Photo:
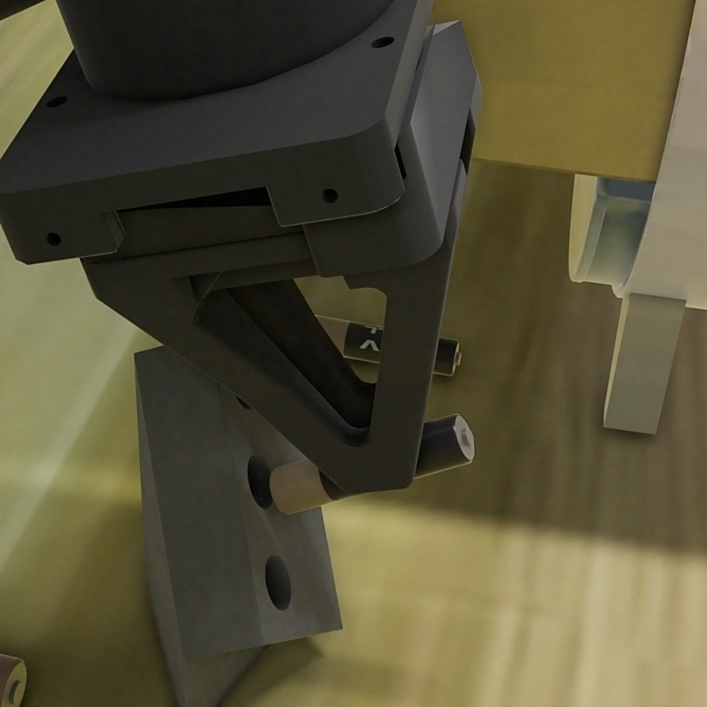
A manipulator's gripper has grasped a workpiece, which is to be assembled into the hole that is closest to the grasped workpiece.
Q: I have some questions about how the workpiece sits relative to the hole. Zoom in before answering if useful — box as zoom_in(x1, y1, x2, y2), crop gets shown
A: zoom_in(200, 420, 350, 570)
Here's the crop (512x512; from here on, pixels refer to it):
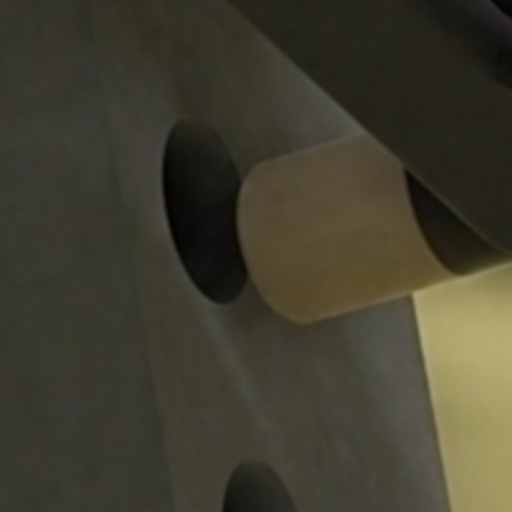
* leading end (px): (276, 245)
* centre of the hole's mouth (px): (207, 210)
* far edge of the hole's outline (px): (247, 201)
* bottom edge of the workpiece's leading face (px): (298, 325)
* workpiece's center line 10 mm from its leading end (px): (415, 204)
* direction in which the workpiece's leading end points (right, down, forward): [-0.87, 0.28, 0.39]
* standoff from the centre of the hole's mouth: 3 mm
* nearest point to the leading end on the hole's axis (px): (253, 199)
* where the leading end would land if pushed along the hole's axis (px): (230, 255)

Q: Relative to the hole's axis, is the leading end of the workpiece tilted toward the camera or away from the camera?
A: away

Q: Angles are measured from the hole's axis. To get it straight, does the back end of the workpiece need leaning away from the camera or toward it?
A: Away from the camera

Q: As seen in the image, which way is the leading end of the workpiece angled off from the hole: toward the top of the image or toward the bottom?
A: bottom

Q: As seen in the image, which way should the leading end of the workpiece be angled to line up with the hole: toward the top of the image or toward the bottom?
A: top

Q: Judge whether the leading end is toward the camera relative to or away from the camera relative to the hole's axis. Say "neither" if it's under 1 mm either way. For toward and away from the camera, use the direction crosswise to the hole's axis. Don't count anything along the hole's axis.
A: away
